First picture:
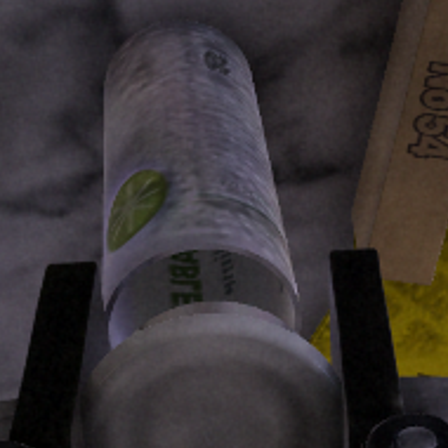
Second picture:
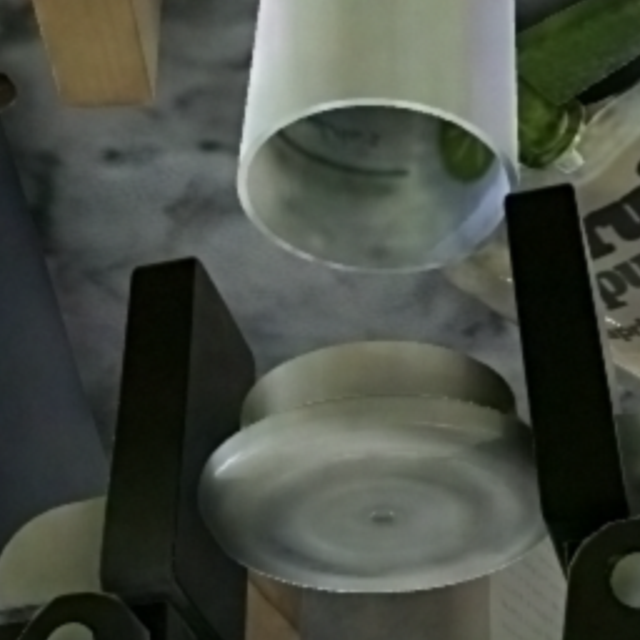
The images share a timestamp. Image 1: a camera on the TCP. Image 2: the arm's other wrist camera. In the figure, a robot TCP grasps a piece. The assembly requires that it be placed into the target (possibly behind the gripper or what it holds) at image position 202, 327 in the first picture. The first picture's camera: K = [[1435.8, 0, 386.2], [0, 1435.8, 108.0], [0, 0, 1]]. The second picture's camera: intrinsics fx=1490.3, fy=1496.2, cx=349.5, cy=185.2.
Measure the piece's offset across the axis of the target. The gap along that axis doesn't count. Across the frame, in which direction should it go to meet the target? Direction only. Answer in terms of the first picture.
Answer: left
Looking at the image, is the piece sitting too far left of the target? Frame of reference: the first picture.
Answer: No
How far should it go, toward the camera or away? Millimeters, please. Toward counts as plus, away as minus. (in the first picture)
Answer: -6.9 mm
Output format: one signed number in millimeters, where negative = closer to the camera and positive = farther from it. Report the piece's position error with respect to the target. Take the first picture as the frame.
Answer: -6.9
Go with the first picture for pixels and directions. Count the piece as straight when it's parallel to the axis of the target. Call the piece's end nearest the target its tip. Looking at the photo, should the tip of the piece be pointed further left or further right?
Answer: It should be pointed further left.
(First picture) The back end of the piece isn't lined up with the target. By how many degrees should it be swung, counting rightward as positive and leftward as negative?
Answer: +4°
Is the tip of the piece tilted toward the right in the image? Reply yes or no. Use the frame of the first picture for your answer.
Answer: yes
